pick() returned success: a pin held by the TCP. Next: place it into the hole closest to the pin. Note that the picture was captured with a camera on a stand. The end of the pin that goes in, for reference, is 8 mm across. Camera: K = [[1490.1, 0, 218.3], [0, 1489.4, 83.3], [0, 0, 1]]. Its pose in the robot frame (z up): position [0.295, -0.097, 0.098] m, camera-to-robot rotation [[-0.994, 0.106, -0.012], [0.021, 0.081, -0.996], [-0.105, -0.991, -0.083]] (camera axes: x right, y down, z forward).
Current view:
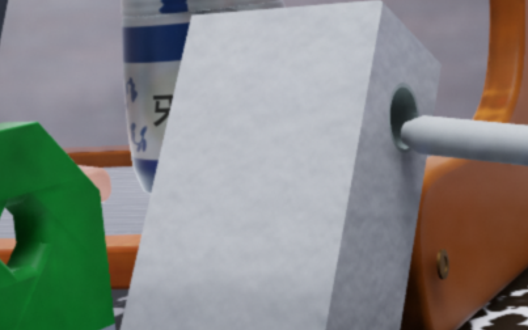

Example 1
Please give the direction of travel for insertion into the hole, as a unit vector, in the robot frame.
[0.83, -0.56, 0.00]
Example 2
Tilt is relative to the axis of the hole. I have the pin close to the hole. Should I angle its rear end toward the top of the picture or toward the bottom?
Top
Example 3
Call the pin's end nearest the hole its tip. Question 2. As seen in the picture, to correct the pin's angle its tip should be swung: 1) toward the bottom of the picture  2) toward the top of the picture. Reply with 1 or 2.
1
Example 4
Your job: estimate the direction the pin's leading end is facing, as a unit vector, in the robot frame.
[0.84, -0.54, 0.12]
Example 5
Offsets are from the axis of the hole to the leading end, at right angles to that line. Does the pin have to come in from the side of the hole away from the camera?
No
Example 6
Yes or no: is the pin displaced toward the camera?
Yes
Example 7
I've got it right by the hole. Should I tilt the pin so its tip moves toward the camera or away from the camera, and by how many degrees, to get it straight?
Tip away from the camera, 2°
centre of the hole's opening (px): (404, 117)
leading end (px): (404, 133)
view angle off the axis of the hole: 64°
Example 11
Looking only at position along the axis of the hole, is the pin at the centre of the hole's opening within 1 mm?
yes
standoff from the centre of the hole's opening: 1 mm
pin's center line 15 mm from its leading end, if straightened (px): (471, 131)
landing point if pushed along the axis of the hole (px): (402, 133)
